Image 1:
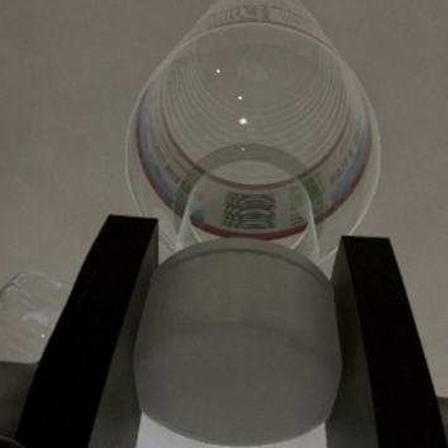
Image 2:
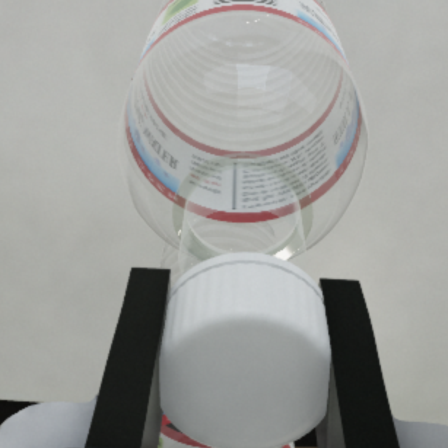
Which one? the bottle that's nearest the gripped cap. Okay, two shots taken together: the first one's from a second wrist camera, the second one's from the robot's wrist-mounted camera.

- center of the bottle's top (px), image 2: x=242, y=217
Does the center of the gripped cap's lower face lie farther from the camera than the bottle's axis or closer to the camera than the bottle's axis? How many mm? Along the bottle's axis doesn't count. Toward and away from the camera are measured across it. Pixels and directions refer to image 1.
0.1 mm closer
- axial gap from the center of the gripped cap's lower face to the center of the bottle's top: 29.8 mm
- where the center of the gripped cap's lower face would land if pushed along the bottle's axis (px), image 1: x=245, y=217
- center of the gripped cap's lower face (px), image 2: x=245, y=322
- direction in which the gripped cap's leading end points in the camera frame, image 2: [0.01, -0.35, 0.94]
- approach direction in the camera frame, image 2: [0.01, -0.44, 0.90]
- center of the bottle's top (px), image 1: x=248, y=218
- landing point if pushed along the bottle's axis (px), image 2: x=245, y=217
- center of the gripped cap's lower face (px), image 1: x=239, y=315
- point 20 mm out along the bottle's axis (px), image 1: x=245, y=277
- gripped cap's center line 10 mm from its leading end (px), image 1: x=236, y=367
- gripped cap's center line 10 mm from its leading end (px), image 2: x=245, y=365
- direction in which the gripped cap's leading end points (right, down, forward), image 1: [0.05, -0.48, 0.88]
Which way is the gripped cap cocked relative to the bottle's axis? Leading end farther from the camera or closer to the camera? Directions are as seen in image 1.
closer
